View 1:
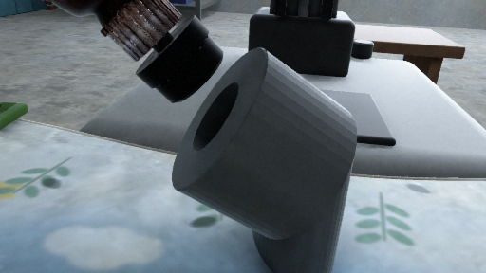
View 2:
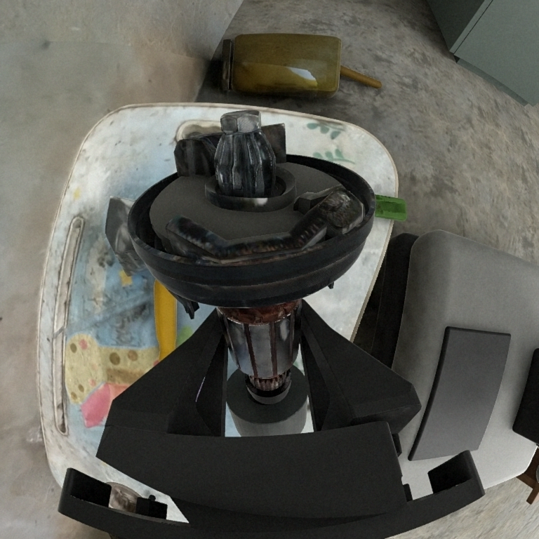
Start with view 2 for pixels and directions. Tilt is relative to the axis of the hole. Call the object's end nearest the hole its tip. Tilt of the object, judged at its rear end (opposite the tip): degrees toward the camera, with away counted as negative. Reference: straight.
12°
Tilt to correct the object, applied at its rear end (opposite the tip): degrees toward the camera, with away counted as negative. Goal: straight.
-12°
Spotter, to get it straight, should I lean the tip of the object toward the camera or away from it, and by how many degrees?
Toward the camera, 12°
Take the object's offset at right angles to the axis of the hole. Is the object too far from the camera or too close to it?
Too close to the camera, by 8 mm.
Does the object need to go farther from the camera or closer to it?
Farther from the camera, by 8 mm.
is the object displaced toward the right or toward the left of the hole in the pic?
toward the right
